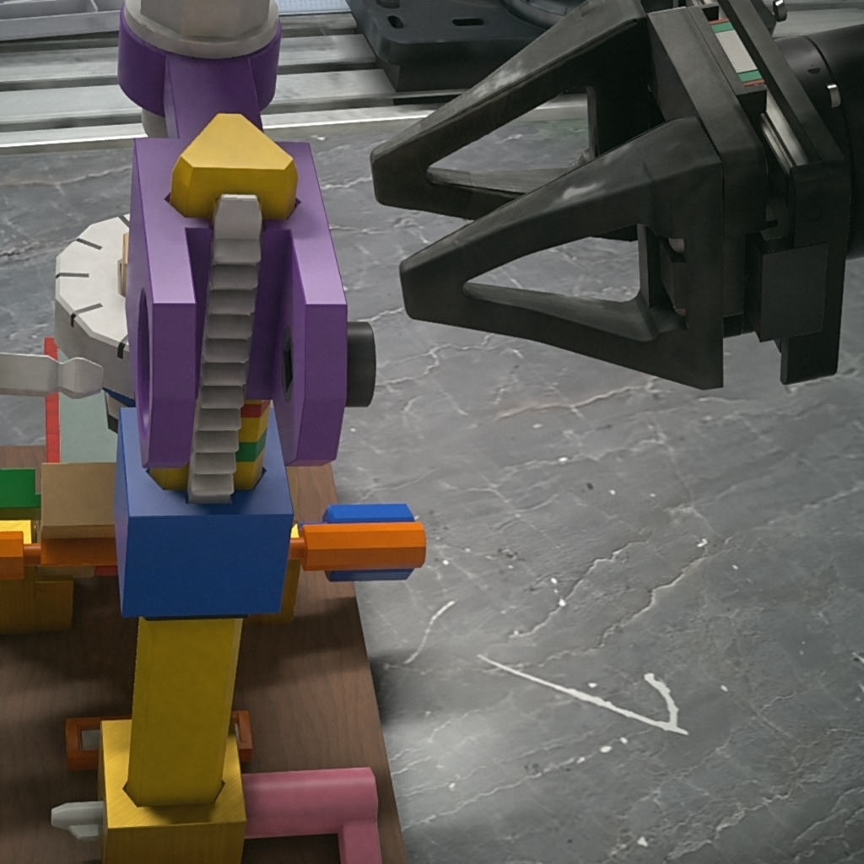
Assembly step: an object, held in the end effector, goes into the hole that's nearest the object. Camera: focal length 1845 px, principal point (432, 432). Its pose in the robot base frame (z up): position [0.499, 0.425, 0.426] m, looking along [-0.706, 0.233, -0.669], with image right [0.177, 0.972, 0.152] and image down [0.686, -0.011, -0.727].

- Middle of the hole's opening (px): (288, 364)
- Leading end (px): (102, 379)
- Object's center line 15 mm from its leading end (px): (22, 375)
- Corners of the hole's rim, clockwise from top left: (289, 339), (292, 376), (286, 389), (284, 352)
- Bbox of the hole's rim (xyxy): [284, 339, 292, 389]
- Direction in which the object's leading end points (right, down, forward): [0.97, 0.05, 0.24]
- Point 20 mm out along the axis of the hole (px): (185, 364)
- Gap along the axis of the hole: 36 mm
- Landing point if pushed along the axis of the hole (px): (285, 379)
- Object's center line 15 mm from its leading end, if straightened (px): (22, 380)
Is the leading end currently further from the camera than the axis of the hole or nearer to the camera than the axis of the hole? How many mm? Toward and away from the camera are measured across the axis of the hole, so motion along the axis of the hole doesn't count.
Further, 4 mm
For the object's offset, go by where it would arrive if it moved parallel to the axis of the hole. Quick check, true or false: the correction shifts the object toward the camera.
True
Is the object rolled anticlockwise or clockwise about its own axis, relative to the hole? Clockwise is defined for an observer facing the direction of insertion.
Clockwise
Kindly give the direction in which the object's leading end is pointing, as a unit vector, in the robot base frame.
[0.04, 1.00, -0.05]
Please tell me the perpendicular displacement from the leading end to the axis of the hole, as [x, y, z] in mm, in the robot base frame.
[1.0, 0.0, 4.8]
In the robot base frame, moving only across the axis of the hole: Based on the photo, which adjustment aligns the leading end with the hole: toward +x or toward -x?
+x
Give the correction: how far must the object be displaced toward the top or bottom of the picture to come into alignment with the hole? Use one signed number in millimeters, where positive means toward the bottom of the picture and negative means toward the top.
-3 mm
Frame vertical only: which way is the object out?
Toward the bottom
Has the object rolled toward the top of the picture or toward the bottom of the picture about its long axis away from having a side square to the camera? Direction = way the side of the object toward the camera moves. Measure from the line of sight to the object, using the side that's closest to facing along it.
Up
